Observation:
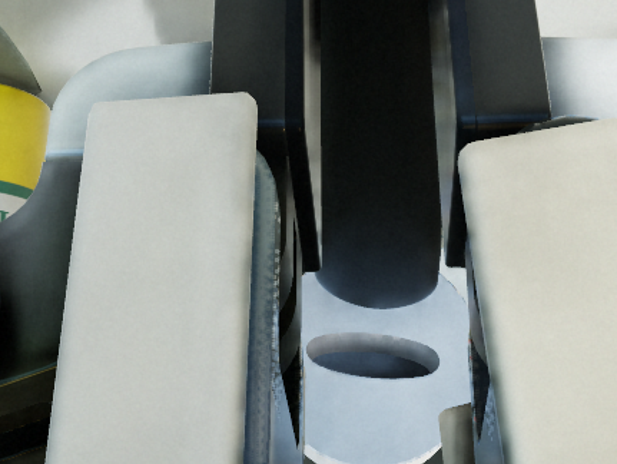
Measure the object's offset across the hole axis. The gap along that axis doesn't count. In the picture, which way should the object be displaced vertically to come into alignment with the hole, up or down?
Down
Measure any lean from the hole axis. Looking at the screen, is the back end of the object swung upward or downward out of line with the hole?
upward
